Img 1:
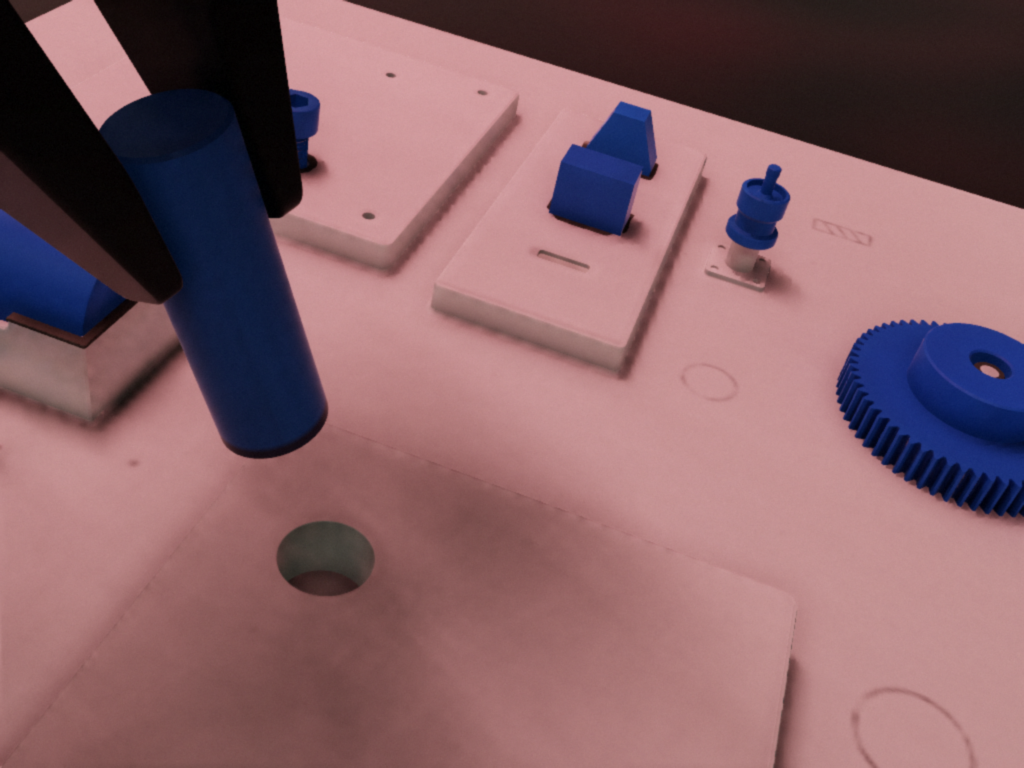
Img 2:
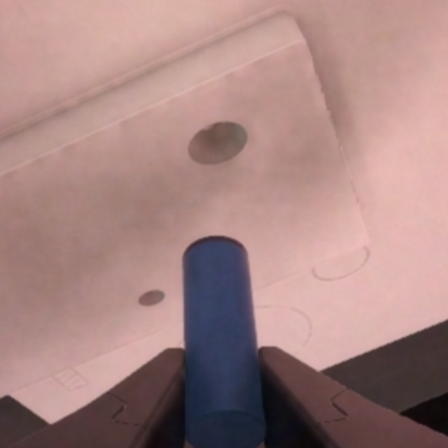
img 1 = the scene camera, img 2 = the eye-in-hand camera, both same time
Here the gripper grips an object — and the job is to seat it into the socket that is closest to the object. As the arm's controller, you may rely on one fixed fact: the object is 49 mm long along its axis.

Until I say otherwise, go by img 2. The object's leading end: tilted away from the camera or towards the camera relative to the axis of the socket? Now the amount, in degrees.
Away, 13°

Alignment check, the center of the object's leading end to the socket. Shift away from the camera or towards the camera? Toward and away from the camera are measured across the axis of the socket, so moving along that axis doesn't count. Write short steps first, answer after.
Img 2: leading end at [215, 258], socket at [218, 144]
Img 1: leading end at [274, 420], socket at [326, 556]
Let g be the gap along the axis, d the offset away from img 2's camera, and s the offset to the right in img 2
s ≈ -10.6 mm
In img 2 it looks 25.4 mm out along the axis: 0.76 g + 0.65 d + 0.02 s = 25.4
In img 1 it looks 19.1 mm out along the axis: 0.65 g - 0.35 d + 0.68 s = 19.1
Solving: g = 37.9 mm, d = -4.9 mm
Final answer: Away

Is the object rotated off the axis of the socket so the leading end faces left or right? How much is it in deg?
Right, 10°
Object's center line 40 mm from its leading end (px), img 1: [190, 190]
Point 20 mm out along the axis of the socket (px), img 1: [334, 476]
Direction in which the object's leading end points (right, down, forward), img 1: [0.10, 0.72, 0.69]
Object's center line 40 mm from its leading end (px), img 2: [224, 396]
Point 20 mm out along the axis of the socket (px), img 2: [239, 199]
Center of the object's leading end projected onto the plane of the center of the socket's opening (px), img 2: [177, 146]
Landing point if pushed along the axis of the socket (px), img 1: [266, 585]

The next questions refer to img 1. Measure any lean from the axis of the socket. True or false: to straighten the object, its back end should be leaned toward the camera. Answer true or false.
false

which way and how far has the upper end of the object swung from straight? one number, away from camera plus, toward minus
-3°
